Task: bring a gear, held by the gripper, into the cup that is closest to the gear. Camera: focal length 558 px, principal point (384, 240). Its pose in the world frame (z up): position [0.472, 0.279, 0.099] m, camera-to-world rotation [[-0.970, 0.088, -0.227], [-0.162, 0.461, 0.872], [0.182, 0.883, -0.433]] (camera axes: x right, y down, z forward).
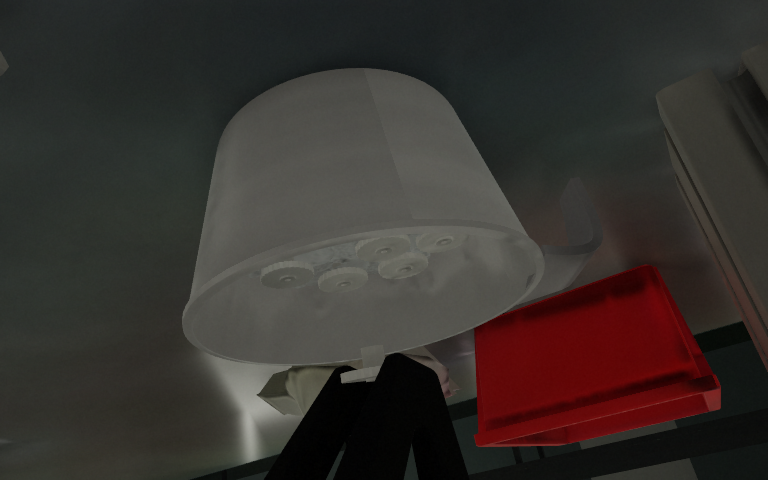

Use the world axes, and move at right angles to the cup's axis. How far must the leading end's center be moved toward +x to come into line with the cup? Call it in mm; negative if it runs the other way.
-3.7

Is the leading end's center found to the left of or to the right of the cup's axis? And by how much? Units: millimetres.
1.0 mm left

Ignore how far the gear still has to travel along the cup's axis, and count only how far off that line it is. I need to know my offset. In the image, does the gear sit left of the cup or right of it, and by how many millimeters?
Left of it, 1.0 mm

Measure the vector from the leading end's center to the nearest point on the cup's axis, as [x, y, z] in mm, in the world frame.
[-3.7, 13.4, 0.0]

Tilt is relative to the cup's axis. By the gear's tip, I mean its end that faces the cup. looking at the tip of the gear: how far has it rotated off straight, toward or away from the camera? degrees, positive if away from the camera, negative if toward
-9°

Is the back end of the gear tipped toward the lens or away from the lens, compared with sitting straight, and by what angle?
Away from the lens, 9°

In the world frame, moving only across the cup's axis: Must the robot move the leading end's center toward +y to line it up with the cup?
yes

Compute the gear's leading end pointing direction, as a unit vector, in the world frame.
[0.00, -0.17, -0.99]

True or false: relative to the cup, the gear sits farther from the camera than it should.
False

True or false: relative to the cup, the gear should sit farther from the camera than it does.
True

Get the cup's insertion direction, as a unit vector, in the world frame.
[0.00, 0.00, -1.00]
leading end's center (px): (371, 347)
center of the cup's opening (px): (370, 313)
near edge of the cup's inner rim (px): (357, 240)
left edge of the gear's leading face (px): (360, 348)
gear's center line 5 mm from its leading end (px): (375, 368)
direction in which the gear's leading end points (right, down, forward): [-0.15, -0.95, 0.28]
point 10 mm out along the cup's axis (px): (376, 350)
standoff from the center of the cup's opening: 12.7 mm
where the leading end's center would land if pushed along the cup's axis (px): (362, 296)
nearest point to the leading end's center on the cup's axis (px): (378, 360)
